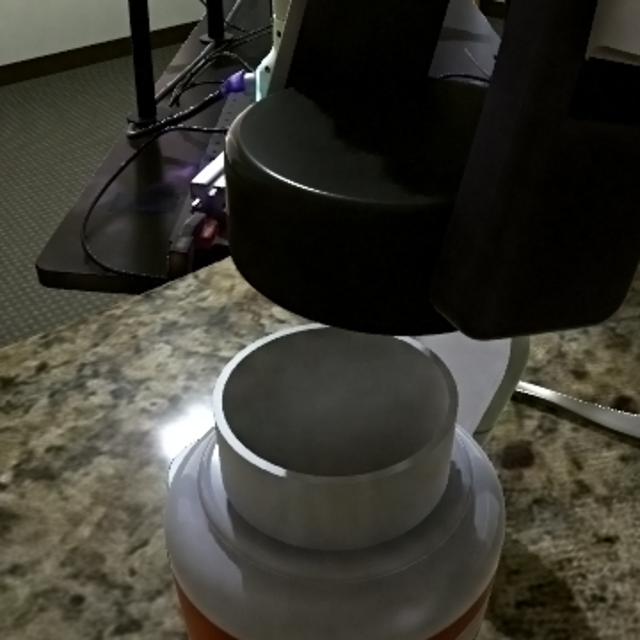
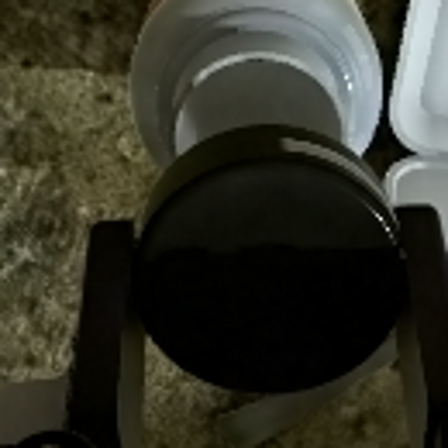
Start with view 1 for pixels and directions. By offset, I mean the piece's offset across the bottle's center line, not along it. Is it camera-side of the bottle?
No.
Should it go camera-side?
Yes.
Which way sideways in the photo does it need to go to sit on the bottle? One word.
left
